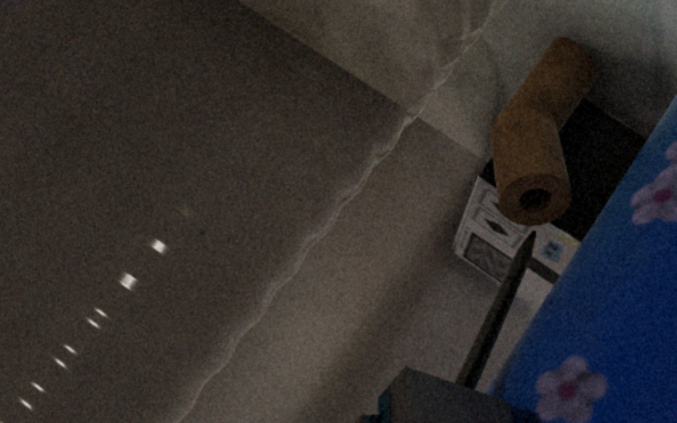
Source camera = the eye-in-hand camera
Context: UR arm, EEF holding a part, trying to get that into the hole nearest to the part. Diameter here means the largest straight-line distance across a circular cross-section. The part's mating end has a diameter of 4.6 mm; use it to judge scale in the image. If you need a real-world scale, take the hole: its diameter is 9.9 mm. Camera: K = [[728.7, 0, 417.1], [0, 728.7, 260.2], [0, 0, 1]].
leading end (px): [534, 231]
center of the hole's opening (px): [535, 200]
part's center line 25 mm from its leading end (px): [517, 269]
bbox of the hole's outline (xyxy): [519, 188, 551, 212]
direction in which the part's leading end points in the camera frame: [0.32, -0.45, 0.84]
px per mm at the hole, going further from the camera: 2.4
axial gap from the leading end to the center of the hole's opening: 7.3 mm
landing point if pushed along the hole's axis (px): [531, 214]
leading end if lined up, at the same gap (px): [538, 217]
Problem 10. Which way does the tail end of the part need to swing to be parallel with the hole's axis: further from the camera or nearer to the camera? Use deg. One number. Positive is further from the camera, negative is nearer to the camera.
23.7
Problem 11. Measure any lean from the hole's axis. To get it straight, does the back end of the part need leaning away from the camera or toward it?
Away from the camera
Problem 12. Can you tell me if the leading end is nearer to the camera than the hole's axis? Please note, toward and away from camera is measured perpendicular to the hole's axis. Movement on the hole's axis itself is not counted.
no
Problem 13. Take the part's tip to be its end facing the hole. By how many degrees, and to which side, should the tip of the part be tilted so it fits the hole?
14.3° to the left
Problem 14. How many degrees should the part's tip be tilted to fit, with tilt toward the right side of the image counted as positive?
-14.3°
